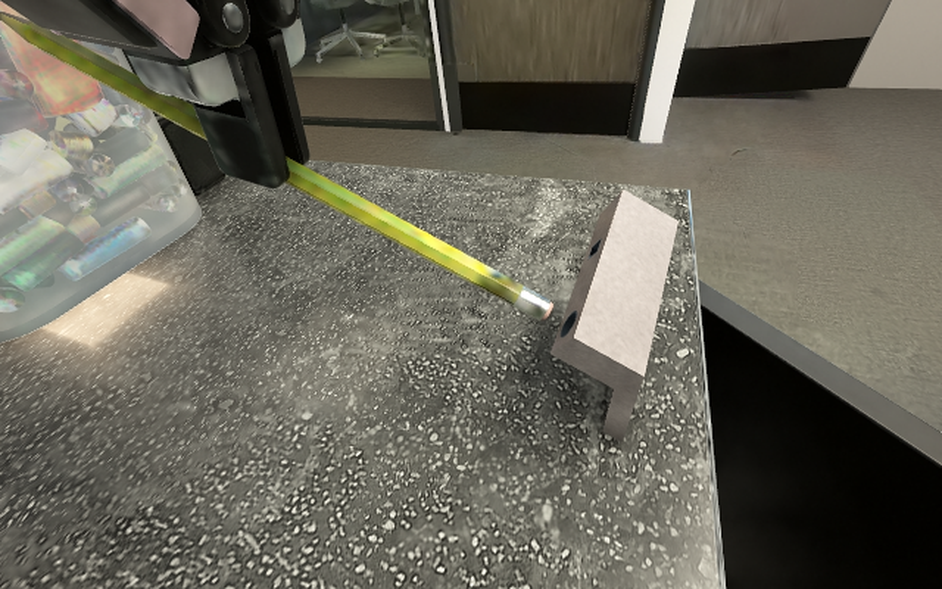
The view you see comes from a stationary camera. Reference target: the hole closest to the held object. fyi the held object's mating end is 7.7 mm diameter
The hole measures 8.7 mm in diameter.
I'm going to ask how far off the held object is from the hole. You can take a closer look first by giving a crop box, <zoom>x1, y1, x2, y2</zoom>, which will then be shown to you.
<zoom>450, 240, 600, 390</zoom>
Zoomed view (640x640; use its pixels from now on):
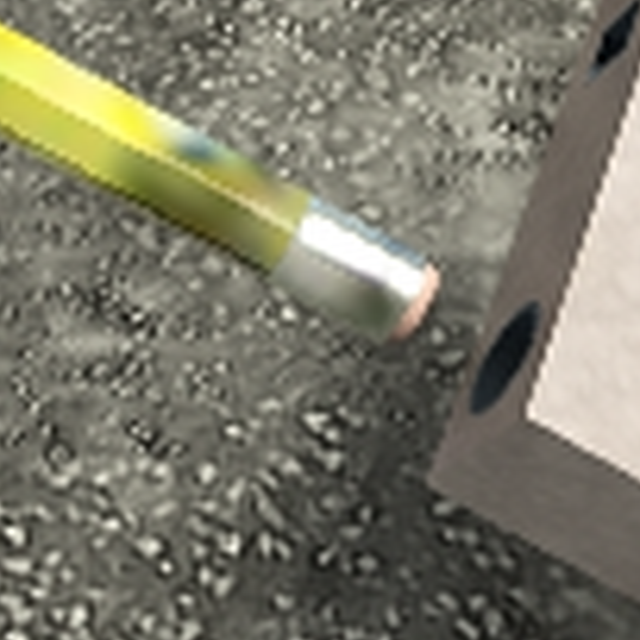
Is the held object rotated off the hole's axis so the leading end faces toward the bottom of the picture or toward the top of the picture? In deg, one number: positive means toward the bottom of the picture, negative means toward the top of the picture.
0
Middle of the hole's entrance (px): (504, 358)
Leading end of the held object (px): (420, 305)
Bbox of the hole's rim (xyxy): [473, 308, 536, 407]
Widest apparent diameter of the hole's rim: 113 px
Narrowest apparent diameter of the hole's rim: 32 px
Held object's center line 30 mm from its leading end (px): (71, 115)
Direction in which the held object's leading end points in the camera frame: [0.88, 0.48, 0.04]
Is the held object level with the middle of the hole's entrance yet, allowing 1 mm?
No
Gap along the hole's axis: 8.4 mm
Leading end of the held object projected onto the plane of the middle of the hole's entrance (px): (516, 358)
